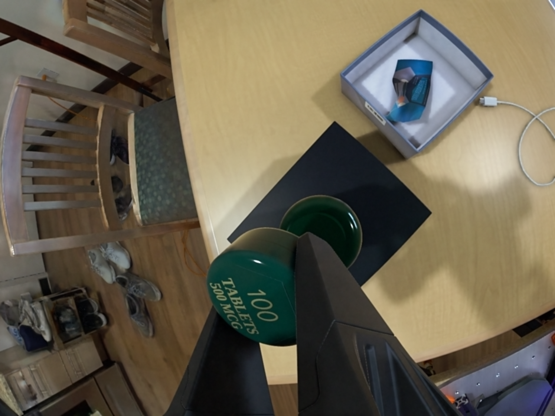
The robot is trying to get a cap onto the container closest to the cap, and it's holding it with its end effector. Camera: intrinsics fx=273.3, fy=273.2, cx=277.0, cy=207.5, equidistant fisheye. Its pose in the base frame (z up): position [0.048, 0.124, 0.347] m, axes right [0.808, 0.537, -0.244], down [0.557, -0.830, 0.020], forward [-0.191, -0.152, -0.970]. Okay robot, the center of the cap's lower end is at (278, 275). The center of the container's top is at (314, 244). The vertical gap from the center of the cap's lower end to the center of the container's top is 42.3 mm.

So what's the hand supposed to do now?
Swing the cap's back end 9 deg to the right and 21 deg toward the top of the picture, pivoting on its leading end. Shift the cap 8.5 mm to the right and 5.3 mm toward the top of the picture. Then push it straight on.
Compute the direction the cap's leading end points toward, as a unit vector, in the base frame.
[-0.06, 0.39, -0.92]
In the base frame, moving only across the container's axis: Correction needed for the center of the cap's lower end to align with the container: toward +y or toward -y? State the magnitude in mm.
+y, 9.1 mm
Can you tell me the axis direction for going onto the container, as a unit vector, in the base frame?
[0.00, 0.00, -1.00]
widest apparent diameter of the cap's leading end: 108 px
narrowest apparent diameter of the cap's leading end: 79 px
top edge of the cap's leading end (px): (269, 226)
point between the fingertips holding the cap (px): (267, 269)
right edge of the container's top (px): (345, 245)
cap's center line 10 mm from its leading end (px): (266, 292)
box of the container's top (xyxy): [284, 213, 345, 274]
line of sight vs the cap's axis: 43 deg
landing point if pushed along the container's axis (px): (298, 254)
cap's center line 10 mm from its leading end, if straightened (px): (270, 283)
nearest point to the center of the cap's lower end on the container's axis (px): (301, 262)
